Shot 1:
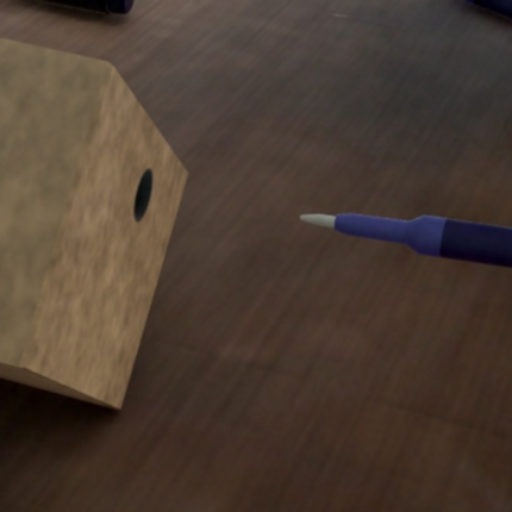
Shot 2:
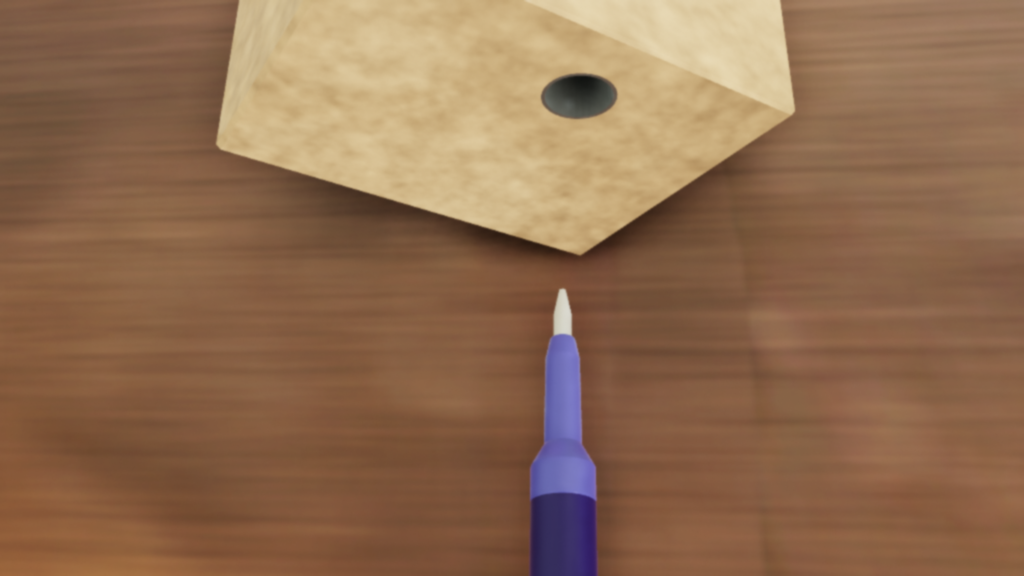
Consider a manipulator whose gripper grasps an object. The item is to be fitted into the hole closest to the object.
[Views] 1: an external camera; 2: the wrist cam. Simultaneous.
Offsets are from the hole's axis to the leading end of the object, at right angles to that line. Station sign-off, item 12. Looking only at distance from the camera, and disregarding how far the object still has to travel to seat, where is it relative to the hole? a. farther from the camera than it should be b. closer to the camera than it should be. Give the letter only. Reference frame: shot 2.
b

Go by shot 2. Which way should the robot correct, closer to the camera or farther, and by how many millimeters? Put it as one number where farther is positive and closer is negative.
+3.2 mm

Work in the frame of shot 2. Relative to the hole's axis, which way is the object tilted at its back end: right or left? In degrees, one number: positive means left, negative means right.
0

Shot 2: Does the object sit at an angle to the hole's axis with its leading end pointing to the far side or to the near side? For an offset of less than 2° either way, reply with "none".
Far side

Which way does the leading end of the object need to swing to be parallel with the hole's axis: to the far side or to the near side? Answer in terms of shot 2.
Near side

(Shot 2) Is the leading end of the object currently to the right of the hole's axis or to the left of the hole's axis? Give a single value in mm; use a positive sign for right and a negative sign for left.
-2.0

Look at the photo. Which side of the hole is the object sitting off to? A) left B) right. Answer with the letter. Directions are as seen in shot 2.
A

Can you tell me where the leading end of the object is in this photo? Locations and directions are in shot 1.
(300, 217)

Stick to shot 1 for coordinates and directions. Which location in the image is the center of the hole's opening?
(143, 195)

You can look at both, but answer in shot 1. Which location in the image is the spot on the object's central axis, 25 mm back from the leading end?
(480, 243)

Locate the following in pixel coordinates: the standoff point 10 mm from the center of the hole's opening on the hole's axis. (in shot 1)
(208, 210)

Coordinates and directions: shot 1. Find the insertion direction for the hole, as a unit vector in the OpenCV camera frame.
[-0.95, -0.25, 0.20]

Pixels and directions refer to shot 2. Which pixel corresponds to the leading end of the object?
(562, 290)

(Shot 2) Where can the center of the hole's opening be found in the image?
(579, 96)

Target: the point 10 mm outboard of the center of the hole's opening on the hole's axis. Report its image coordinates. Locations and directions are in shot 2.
(581, 179)

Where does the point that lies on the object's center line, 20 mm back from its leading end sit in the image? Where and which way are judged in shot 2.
(563, 503)

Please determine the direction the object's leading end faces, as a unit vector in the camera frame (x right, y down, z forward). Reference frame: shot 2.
[0.02, -0.86, 0.51]

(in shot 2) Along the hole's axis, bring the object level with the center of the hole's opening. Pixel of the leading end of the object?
(559, 78)

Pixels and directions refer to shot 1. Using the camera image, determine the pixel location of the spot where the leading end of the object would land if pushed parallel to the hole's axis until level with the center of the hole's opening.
(140, 179)
